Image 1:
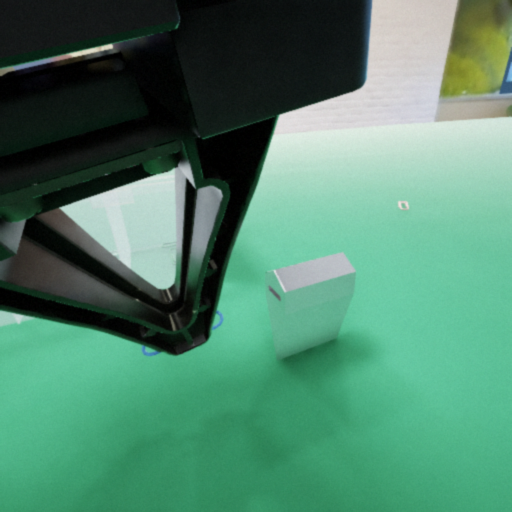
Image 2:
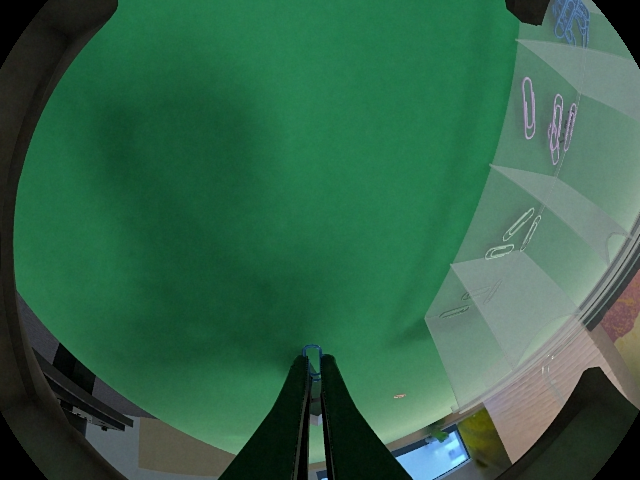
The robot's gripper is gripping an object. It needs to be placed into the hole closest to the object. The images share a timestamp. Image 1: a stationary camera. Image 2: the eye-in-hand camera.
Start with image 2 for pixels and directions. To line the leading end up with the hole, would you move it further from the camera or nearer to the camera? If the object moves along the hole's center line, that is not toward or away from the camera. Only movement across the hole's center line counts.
nearer
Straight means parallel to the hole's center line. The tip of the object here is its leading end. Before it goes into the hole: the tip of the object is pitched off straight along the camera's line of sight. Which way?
Toward the lens
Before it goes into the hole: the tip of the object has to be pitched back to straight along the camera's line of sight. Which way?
Away from the lens
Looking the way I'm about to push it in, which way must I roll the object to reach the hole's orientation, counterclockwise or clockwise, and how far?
Counterclockwise, 12.4°.
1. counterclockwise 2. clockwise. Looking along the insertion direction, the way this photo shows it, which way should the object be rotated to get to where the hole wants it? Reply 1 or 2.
1
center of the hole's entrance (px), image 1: [274, 292]
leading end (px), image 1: [222, 314]
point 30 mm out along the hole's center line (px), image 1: [192, 316]
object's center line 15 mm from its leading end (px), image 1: [181, 332]
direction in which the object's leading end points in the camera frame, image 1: [0.90, -0.34, 0.27]
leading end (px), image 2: [315, 380]
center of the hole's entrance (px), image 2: [314, 400]
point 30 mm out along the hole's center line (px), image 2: [314, 381]
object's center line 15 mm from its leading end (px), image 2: [314, 363]
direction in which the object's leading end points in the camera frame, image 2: [0.01, 0.87, 0.49]
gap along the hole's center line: 19.5 mm
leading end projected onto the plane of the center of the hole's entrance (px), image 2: [315, 393]
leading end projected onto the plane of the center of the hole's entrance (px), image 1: [272, 299]
